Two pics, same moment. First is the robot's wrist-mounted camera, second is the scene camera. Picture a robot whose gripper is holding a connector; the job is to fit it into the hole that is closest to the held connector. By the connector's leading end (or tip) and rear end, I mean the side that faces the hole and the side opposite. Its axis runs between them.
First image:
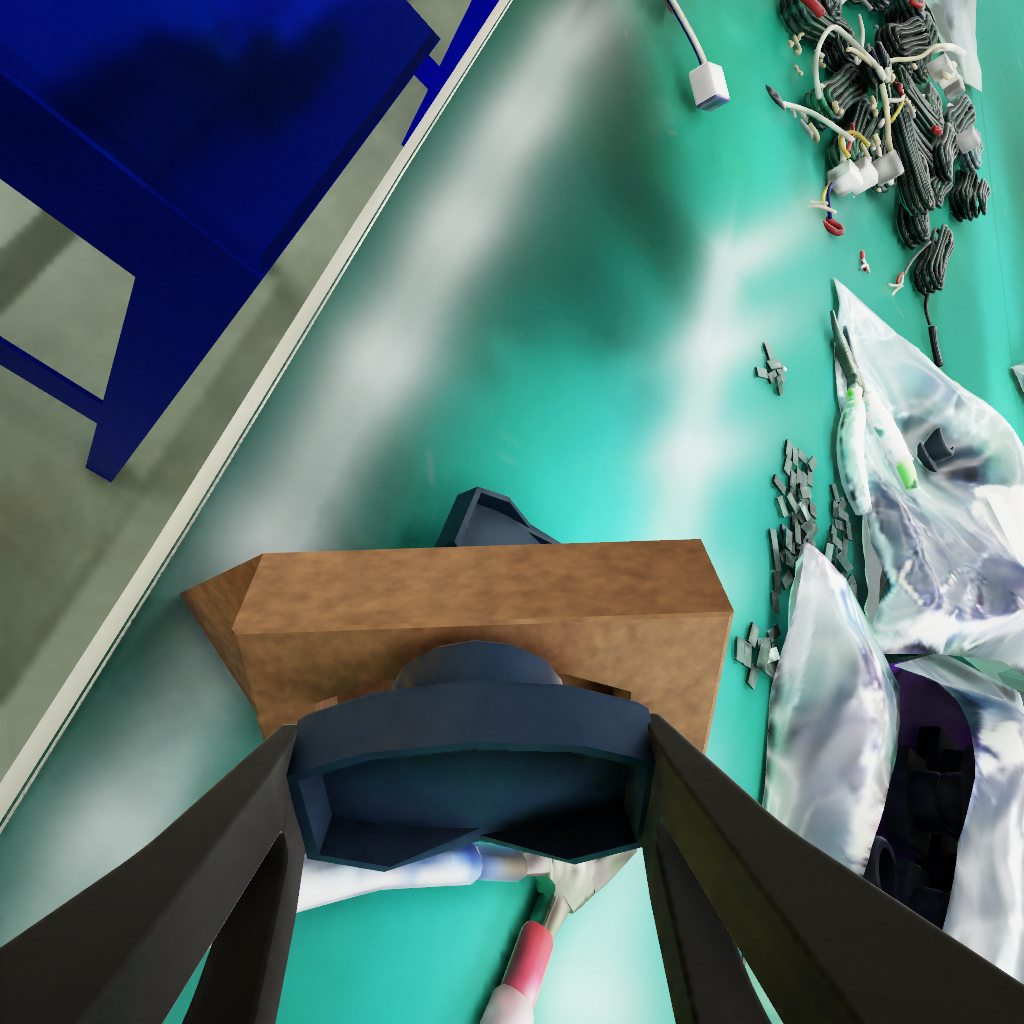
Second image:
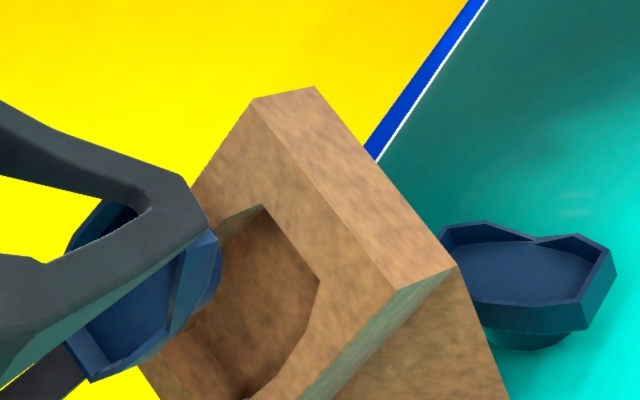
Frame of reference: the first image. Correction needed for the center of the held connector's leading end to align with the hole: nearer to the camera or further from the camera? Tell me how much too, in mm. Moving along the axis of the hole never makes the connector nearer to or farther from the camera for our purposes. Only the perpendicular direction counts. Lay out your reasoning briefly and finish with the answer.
The first image: leading end at (477, 687), hole at (475, 741)
The second image: leading end at (185, 260), hole at (231, 314)
Let g be the gap along the axis, d the offset away from the first image's camera, and s the offset to the right in the first image
s ≈ 0.2 mm
In the first image it looks -8.6 mm out along the axis: 0.77 g + 0.64 d = -8.6
In the second image it looks -15.6 mm across the axis (down is positive): 0.94 d - 0.34 s = -15.6
Solving: g = 2.6 mm, d = -16.5 mm
=> 16.5 mm further

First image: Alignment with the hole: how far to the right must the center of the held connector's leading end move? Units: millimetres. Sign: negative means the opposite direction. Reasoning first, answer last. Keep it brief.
Leading end at (477, 687), hole at (475, 741)
Gap along the axis ≈ 2.6 mm
Pushed straight in, it lands at (477, 675)
Its miss has a component of 1.4 px to the right
Scale that way ≈ 5.65 px/mm
Offset = 1.4 / 5.65 = 0.2 mm
=> -0.2

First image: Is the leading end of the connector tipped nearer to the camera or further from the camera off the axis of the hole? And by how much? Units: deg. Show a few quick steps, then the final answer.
Leading end at (477, 687)
20 mm back along its center line: (476, 791)
If it were straight, that would be at (477, 789)
The difference has a component of 2.3 px further from the camera
At about 4.4 px/mm, that's 2.3 / 4.4 = 0.5 mm
Its rear end leans asin(0.5 / 20) = 1° that way, so its leading end points nearer to the camera
=> 1 degree nearer

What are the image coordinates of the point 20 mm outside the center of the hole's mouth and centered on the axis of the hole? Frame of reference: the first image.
(475, 841)

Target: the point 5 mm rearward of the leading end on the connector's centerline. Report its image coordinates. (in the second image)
(170, 265)

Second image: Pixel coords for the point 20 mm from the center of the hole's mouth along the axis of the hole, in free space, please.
(169, 338)

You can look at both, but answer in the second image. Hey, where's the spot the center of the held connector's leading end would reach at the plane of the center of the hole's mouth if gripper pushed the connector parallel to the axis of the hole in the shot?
(193, 257)
